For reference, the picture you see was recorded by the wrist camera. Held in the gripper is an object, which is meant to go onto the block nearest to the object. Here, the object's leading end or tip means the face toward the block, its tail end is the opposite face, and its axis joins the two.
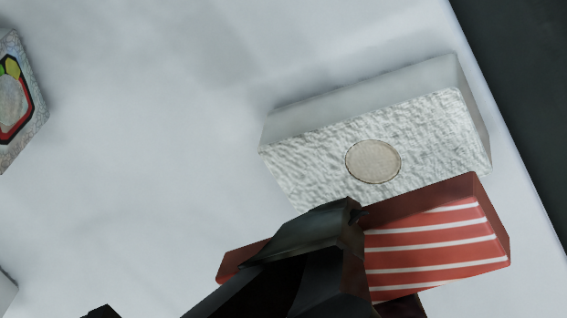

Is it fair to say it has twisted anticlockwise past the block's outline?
Yes
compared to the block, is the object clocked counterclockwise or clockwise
counterclockwise
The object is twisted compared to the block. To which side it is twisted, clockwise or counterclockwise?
Counterclockwise
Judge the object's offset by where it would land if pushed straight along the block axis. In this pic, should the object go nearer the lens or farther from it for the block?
Farther
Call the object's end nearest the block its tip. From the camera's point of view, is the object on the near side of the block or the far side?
The near side.
